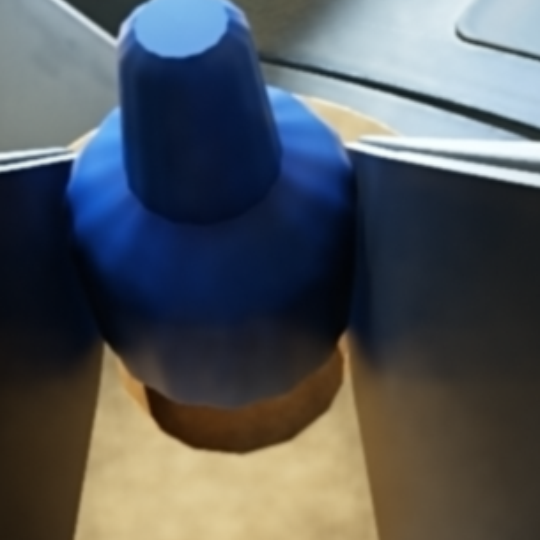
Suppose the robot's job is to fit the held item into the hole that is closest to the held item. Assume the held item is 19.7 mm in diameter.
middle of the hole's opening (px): (232, 335)
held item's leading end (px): (224, 283)
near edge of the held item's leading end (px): (257, 405)
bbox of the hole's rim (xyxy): [115, 227, 352, 452]
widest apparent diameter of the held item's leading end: 260 px
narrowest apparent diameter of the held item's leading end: 230 px
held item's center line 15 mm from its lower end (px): (205, 175)
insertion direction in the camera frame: [0.07, 0.57, 0.82]
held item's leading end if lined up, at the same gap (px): (211, 257)
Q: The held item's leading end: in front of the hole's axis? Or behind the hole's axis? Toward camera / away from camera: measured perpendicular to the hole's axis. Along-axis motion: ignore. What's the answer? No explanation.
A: in front
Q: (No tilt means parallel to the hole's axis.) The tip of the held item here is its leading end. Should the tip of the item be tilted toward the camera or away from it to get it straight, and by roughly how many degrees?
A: Away from the camera, 5.4°
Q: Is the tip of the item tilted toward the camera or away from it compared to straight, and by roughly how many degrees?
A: Toward the camera, 5.4°
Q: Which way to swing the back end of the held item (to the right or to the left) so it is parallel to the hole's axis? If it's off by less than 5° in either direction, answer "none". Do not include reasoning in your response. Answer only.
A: none
